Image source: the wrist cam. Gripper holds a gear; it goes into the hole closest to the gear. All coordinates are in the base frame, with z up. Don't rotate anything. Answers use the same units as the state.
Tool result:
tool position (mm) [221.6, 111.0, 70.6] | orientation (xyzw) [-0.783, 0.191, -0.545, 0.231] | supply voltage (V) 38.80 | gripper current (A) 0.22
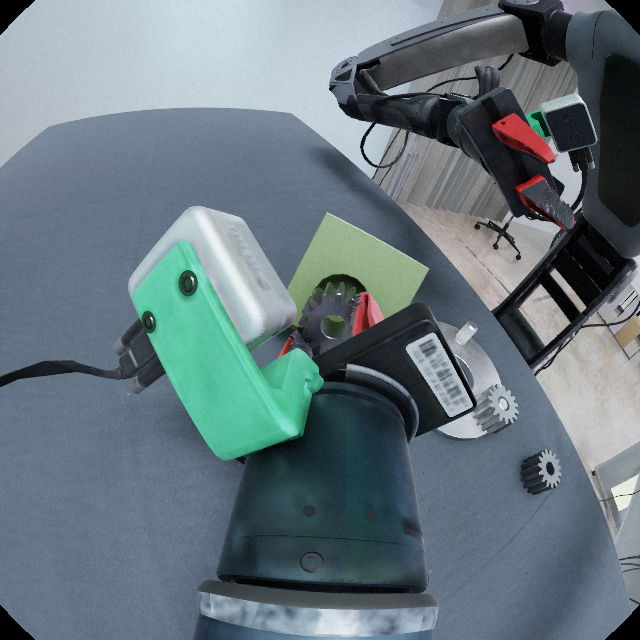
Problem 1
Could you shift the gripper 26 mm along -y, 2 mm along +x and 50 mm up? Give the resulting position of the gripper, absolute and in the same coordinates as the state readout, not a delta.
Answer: [223.6, 85.0, 120.6]

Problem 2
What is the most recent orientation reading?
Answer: [-0.783, 0.191, -0.545, 0.231]
